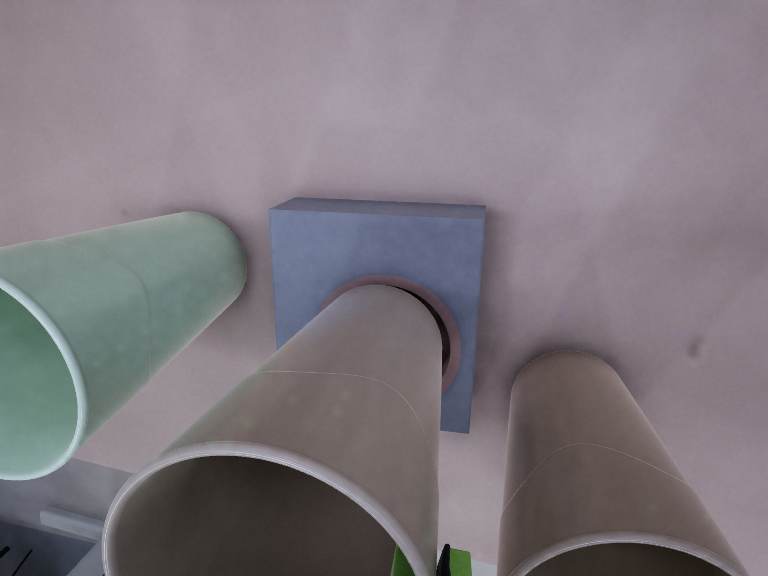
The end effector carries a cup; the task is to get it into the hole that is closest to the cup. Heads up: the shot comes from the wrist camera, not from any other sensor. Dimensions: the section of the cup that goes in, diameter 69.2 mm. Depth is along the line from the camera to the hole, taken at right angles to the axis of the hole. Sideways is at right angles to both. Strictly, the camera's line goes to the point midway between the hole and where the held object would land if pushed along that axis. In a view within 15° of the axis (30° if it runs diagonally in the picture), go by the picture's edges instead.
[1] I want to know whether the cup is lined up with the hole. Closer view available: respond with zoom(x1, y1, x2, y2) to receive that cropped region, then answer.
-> zoom(120, 106, 590, 576)
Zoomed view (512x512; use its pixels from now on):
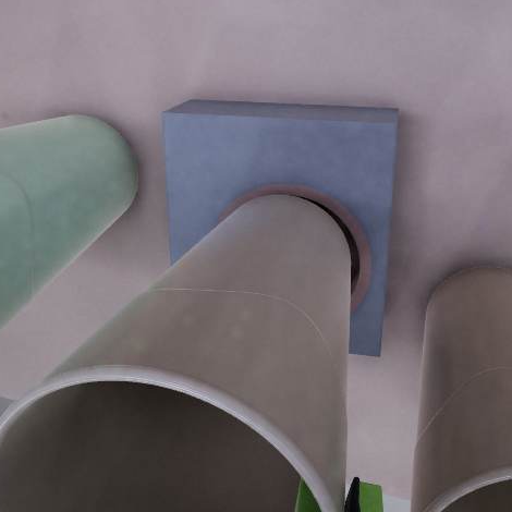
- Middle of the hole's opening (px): x=289, y=261
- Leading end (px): x=283, y=257
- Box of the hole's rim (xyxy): [221, 195, 359, 323]
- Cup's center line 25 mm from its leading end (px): x=272, y=280
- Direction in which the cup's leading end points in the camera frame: [0.19, -0.31, 0.93]
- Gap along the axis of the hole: 5.3 mm
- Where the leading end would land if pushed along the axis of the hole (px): x=285, y=253
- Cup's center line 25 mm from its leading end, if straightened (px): x=272, y=280

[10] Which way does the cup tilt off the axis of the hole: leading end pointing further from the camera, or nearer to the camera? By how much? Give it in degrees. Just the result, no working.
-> 0°

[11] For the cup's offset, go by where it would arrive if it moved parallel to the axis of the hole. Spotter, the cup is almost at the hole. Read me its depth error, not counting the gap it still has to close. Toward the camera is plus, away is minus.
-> +3.5 mm
